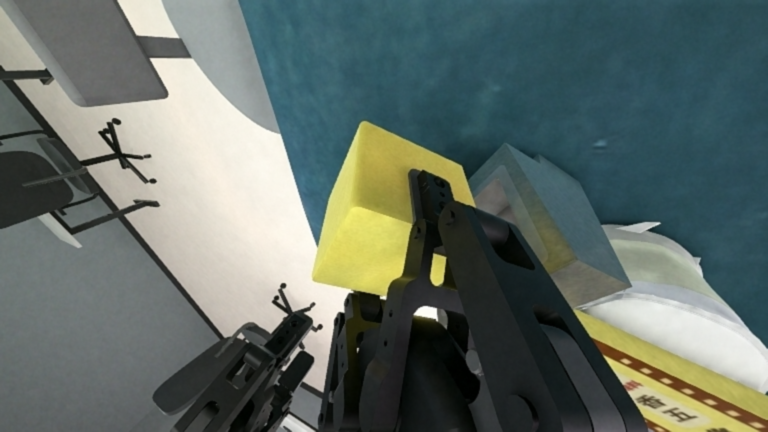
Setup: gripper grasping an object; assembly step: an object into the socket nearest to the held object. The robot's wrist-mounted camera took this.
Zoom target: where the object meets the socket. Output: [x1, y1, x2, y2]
[310, 30, 670, 390]
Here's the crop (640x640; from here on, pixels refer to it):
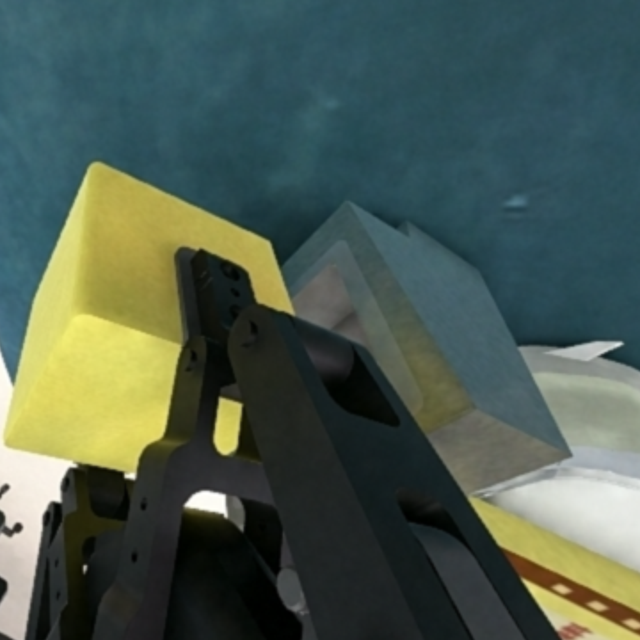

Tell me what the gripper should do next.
Tilt the object's rear end 3 deg toward the top of the picture and 4 deg further from the camera, pivoting on its leading end. Shift the object 6.5 mm toward the top of the picture and 8.8 mm further from the camera. Then push it straight in.
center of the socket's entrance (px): (288,372)
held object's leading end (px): (228,363)
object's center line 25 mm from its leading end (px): (173,343)
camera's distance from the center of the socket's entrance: 18.9 cm
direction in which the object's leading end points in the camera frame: [0.89, 0.31, 0.34]

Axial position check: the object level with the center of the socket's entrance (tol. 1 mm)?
no
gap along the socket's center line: 32.9 mm
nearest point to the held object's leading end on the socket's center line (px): (225,343)
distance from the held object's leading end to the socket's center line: 10.9 mm
